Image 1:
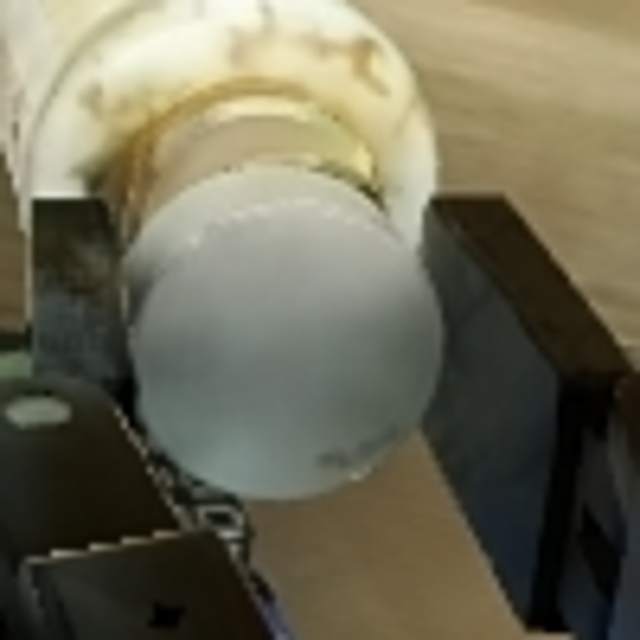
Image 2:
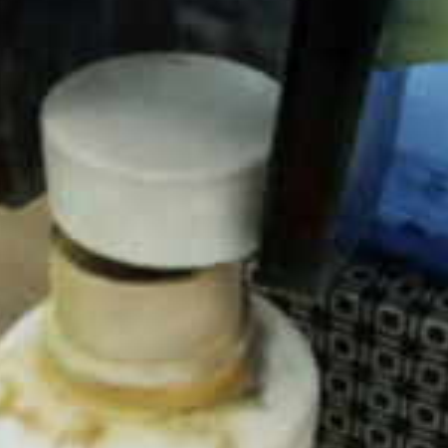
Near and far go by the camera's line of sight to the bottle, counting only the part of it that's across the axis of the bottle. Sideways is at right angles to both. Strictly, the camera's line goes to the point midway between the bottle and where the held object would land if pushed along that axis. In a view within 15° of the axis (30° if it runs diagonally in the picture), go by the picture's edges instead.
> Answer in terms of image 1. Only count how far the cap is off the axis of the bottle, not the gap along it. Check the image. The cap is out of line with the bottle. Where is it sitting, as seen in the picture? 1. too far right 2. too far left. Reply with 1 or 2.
2
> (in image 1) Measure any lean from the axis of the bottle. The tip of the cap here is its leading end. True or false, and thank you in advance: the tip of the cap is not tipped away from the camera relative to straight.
False
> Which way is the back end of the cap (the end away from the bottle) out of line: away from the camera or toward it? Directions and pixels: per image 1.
Toward it
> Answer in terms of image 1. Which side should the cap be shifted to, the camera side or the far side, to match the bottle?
The camera side, 1.0 mm.
